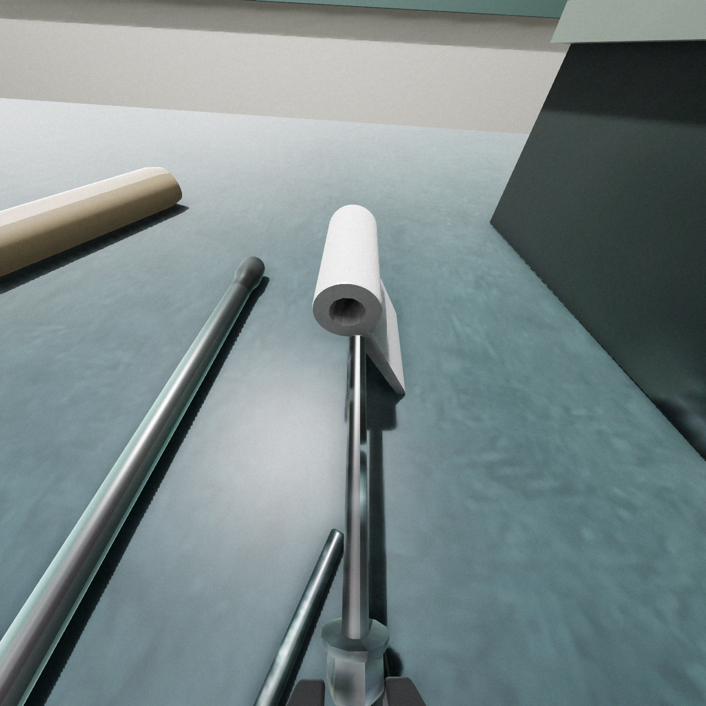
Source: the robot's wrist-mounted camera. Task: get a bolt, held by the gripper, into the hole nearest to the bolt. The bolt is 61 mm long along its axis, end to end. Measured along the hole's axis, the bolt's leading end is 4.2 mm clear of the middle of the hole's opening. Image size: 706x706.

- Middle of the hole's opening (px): (347, 312)
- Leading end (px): (357, 338)
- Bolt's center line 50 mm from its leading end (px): (355, 593)
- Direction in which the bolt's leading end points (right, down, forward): [0.02, -0.87, 0.48]
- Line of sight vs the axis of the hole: 41.9 degrees
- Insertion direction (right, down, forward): [0.03, -0.78, 0.63]
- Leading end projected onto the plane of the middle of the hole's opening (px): (357, 326)
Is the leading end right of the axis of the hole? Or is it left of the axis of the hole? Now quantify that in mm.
Right, 3.0 mm
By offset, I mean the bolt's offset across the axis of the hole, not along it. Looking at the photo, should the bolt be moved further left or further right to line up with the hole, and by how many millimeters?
Further left, 3.0 mm
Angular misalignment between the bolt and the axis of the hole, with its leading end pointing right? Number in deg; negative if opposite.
-1.3
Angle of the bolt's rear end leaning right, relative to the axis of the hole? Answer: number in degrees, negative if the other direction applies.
1.3
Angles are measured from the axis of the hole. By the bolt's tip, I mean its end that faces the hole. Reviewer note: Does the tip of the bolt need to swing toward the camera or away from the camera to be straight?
The tip needs to swing 9.8° away from the camera.
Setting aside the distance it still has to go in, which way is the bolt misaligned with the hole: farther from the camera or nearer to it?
Farther
